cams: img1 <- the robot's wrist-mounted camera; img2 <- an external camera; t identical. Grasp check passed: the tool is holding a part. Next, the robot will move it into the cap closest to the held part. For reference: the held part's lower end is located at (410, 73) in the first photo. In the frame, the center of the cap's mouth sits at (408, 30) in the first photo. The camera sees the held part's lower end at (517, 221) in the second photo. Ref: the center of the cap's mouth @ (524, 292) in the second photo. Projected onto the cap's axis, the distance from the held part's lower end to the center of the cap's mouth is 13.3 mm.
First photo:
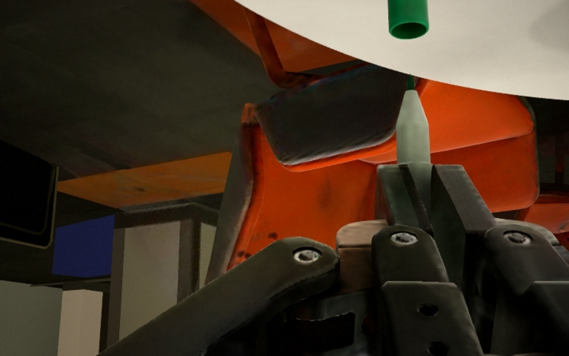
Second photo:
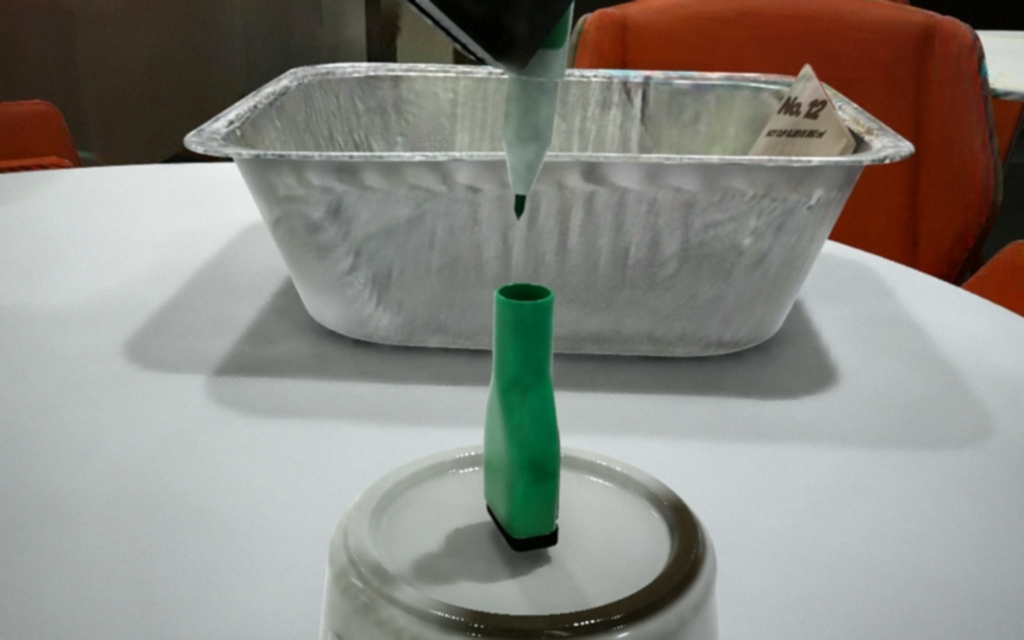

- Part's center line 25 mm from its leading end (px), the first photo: (413, 166)
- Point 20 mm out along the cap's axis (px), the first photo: (412, 99)
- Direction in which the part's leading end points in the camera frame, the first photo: [0.00, -0.98, 0.18]
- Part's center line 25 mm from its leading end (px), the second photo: (534, 74)
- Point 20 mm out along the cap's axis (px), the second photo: (527, 181)
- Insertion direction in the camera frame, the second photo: [-0.02, 0.93, 0.35]
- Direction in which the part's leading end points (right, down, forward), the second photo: [-0.11, 0.94, 0.31]
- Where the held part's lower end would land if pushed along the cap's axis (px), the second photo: (516, 294)
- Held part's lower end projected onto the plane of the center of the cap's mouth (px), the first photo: (407, 27)
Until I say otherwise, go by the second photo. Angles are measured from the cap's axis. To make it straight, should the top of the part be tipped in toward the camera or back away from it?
It should be tipped 3 degrees in toward the camera.
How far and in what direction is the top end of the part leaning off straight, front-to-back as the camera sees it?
3° away from the camera
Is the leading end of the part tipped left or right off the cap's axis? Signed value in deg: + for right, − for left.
-5
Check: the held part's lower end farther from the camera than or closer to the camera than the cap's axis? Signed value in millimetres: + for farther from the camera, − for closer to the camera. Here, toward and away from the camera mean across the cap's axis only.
-1.3
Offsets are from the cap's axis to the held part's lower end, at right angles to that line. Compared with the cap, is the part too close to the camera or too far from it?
Too close
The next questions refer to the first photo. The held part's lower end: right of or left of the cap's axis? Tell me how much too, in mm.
Left, 0.2 mm
